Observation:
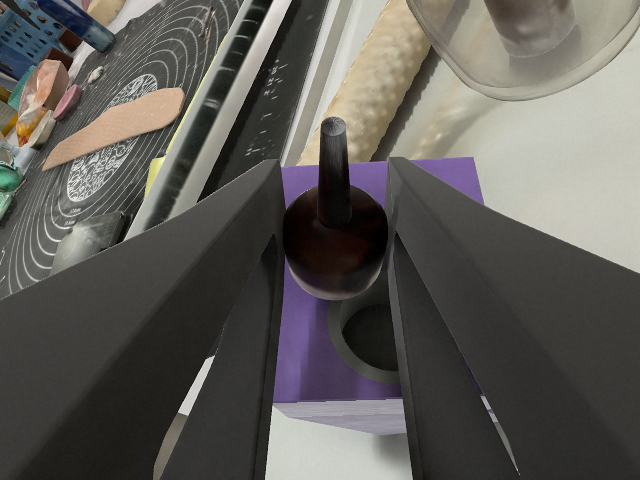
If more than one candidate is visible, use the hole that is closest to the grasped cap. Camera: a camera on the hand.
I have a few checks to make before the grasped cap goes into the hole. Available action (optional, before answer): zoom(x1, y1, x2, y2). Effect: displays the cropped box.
zoom(100, 10, 480, 390)
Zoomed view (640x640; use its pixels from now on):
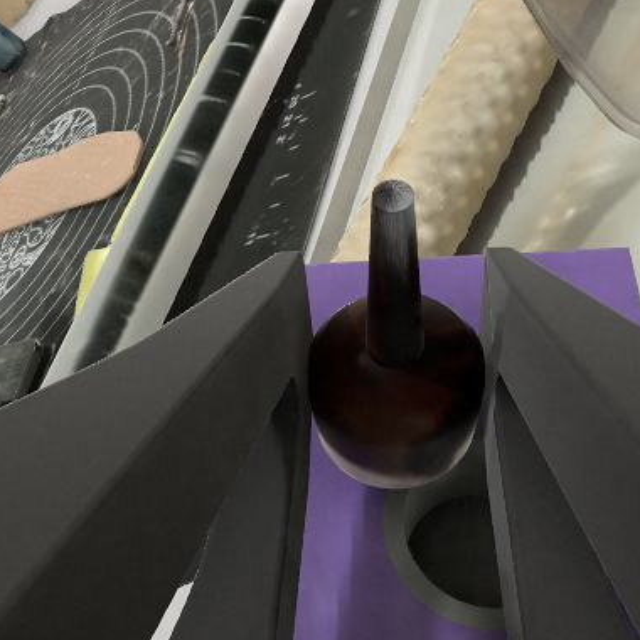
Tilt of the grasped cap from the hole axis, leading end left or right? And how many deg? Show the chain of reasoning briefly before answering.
Leading end at [395, 417]
30 mm back along its center line: [393, 284]
If it were straight, that would be at [389, 281]
The difference has a component of 4.9 px right
At about 10.74 px/mm, that's 4.9 / 10.74 = 0.5 mm
Its rear end leans asin(0.5 / 30) = 1° that way, so its leading end points left
So: 1 degree left
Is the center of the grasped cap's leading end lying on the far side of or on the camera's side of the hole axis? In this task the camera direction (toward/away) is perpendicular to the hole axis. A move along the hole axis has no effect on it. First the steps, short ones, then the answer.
Leading end at [395, 417], hole at [490, 519]
Gap along the axis ≈ 6.3 mm
Pushed straight in, it lands at [396, 436]
Its miss has a component of 71.6 px away from the camera
Scale that way ≈ 7.12 px/mm
Offset = 71.6 / 7.12 = 10.1 mm
So: Far side
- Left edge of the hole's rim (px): [403, 508]
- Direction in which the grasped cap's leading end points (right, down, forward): [0.04, 0.45, 0.89]
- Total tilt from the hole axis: 1 degree
